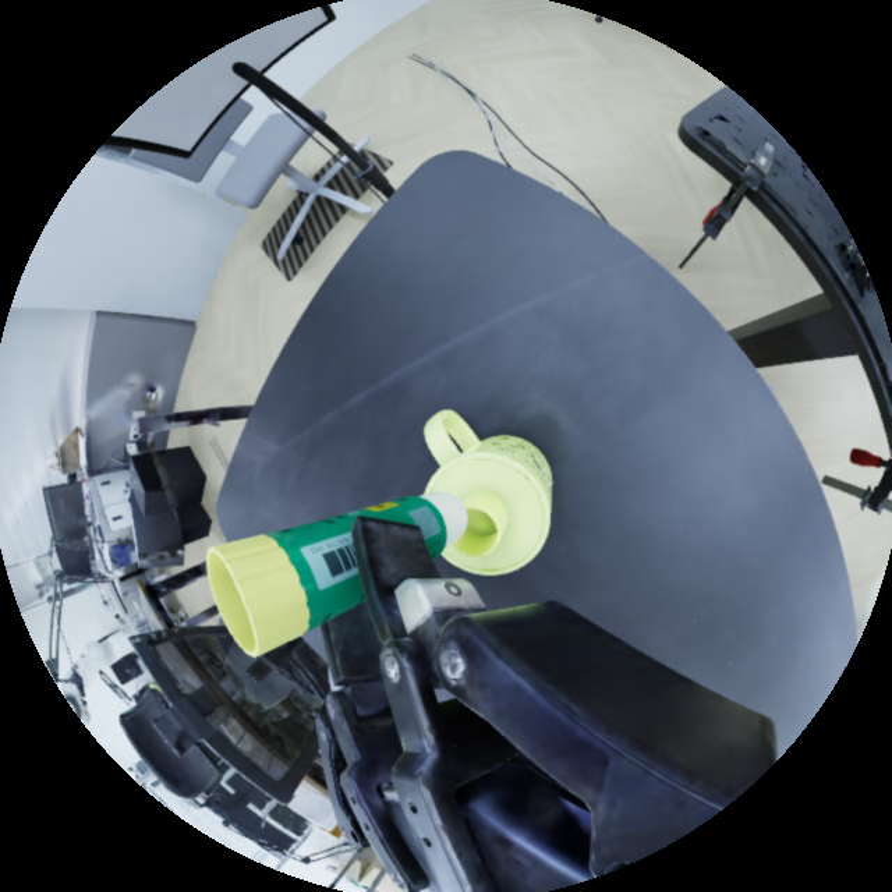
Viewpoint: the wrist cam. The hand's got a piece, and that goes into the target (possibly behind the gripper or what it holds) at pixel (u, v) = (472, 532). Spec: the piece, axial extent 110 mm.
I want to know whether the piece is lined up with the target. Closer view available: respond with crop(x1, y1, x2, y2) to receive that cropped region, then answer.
crop(220, 370, 530, 680)
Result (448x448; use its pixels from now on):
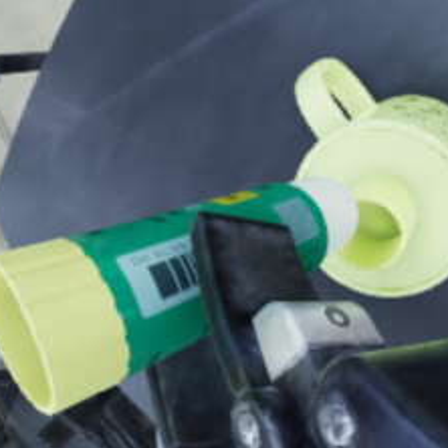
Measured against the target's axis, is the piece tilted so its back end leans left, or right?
Left
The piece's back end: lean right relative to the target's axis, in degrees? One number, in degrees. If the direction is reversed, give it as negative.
-11
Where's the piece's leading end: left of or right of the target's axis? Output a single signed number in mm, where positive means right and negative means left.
-10.5
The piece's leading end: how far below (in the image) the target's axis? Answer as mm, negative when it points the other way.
-12.9
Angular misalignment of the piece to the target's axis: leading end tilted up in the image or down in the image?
Down
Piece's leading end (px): (326, 211)
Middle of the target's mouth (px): (365, 235)
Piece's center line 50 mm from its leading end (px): (229, 255)
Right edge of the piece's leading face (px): (359, 217)
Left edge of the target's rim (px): (329, 230)
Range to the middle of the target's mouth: 17.2 cm
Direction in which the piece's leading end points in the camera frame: [0.50, -0.04, 0.87]
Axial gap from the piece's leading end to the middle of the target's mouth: 13.5 mm
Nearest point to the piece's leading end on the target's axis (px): (355, 249)
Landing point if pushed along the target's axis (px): (338, 199)
